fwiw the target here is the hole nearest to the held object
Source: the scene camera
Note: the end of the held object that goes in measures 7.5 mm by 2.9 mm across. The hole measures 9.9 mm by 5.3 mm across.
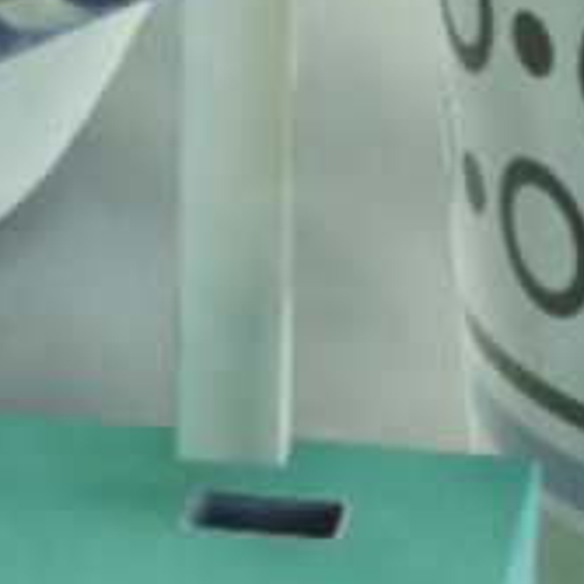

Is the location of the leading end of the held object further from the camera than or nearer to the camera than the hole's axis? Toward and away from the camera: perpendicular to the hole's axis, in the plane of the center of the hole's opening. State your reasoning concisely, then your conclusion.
Leading end at (231, 454), hole at (265, 514)
Gap along the axis ≈ 4.0 mm
Pushed straight in, it lands at (230, 508)
Its miss has a component of 5.6 px further from the camera
Scale that way ≈ 7.13 px/mm
Offset = 5.6 / 7.13 = 0.8 mm
So: further
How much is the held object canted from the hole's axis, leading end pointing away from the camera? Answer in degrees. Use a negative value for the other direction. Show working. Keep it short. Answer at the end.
Leading end at (231, 454)
20 mm back along its center line: (238, 168)
If it were straight, that would be at (237, 177)
The difference has a component of 9.5 px further from the camera
At about 6.59 px/mm, that's 9.5 / 6.59 = 1.4 mm
Its rear end leans asin(1.4 / 20) = 4° that way, so its leading end points nearer to the camera
So: -4
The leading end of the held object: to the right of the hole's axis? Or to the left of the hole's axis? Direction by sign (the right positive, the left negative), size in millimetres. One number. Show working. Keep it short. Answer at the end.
Leading end at (231, 454), hole at (265, 514)
Gap along the axis ≈ 4.0 mm
Pushed straight in, it lands at (230, 508)
Its miss has a component of 35.8 px to the left
Scale that way ≈ 15.1 px/mm
Offset = 35.8 / 15.1 = 2.4 mm
So: -2.4
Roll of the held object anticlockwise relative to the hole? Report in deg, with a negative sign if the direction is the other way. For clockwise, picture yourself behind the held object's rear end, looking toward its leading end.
1
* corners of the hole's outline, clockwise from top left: (198, 489), (345, 502), (333, 540), (185, 526)
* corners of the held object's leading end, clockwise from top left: (180, 441), (289, 449), (283, 467), (173, 458)
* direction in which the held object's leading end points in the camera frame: [0.00, 0.89, 0.46]
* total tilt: 4°
